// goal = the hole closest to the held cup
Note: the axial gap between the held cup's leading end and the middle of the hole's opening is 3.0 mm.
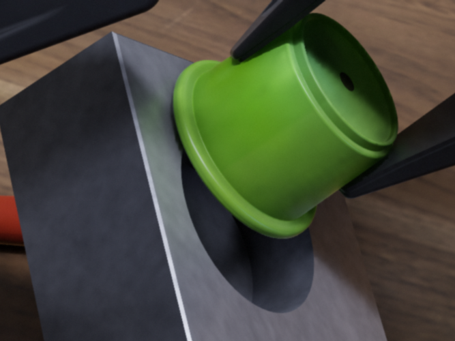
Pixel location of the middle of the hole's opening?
(251, 214)

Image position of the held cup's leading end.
(244, 151)

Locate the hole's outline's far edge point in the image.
(293, 190)

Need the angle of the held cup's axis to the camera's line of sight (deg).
60°

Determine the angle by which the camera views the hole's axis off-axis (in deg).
60°

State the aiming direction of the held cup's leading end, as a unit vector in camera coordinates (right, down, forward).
[-0.74, 0.43, 0.51]

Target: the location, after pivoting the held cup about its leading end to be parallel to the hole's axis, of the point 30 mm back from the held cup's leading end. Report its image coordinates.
(340, 99)

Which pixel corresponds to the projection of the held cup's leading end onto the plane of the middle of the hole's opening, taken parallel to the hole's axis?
(235, 155)

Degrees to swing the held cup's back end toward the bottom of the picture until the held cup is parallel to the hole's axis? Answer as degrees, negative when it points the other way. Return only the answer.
5

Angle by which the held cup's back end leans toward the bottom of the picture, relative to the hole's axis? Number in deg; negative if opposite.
-5

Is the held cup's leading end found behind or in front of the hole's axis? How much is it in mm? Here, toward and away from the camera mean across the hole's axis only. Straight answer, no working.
Behind, 6.4 mm

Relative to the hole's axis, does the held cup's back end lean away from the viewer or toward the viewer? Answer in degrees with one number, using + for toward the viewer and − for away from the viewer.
1
